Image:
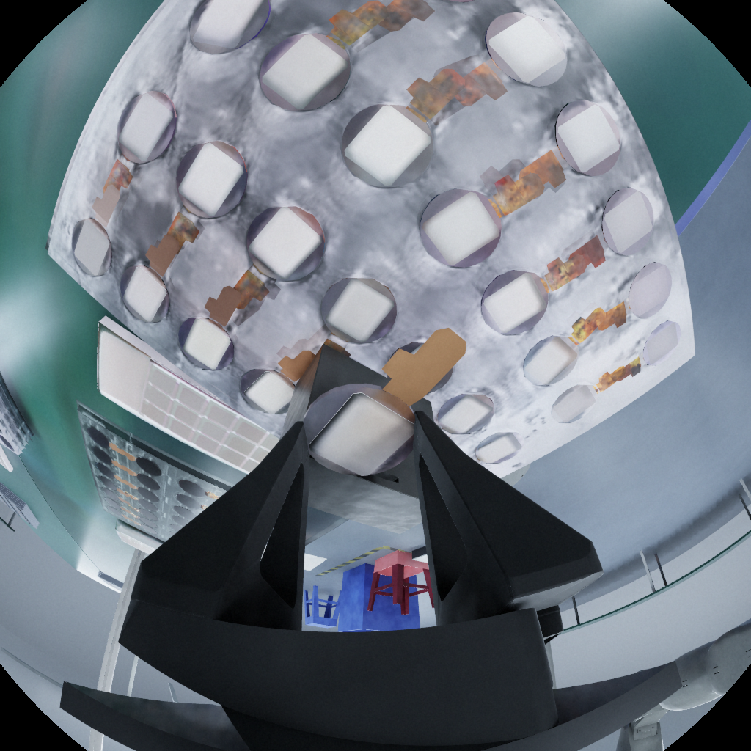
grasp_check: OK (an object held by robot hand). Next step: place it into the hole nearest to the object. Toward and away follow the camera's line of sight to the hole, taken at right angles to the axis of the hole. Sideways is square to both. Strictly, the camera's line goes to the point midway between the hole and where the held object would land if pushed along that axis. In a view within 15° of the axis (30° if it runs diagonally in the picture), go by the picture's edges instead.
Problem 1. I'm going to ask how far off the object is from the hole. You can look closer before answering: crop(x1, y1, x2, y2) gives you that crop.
crop(190, 210, 540, 560)
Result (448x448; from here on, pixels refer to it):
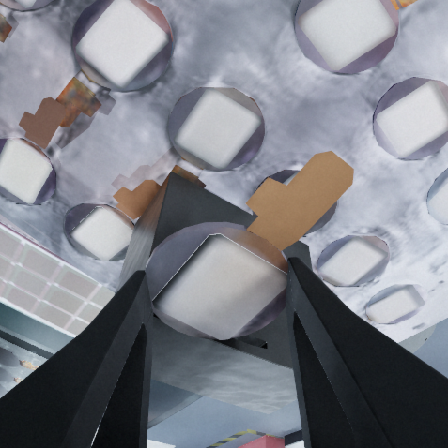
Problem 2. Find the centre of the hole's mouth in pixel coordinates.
[218, 327]
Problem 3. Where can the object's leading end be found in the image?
[179, 329]
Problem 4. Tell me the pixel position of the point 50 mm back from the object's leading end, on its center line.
[284, 215]
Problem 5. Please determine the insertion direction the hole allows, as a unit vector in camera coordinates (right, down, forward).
[-0.56, 0.64, 0.53]
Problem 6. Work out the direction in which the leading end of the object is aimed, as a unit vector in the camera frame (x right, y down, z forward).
[-0.58, 0.70, 0.41]
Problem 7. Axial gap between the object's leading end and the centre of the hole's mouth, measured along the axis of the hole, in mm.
6.7 mm
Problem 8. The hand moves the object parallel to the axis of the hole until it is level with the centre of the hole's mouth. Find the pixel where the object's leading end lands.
[169, 338]
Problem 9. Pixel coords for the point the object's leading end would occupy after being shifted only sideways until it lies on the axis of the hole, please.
[229, 318]
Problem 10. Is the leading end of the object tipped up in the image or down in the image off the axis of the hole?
Down
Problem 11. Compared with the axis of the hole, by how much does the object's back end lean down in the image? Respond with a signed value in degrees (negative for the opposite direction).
-3
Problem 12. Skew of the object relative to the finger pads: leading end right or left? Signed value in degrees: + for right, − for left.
-36
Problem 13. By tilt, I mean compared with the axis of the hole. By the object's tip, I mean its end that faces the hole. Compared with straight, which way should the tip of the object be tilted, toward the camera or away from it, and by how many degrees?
Away from the camera, 7°
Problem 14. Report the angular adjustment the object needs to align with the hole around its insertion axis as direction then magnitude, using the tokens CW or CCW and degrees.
CCW 2
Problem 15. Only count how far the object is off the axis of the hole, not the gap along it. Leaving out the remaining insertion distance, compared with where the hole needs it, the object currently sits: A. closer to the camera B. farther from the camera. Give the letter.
A
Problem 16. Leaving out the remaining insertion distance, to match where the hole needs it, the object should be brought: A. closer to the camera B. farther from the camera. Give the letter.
B
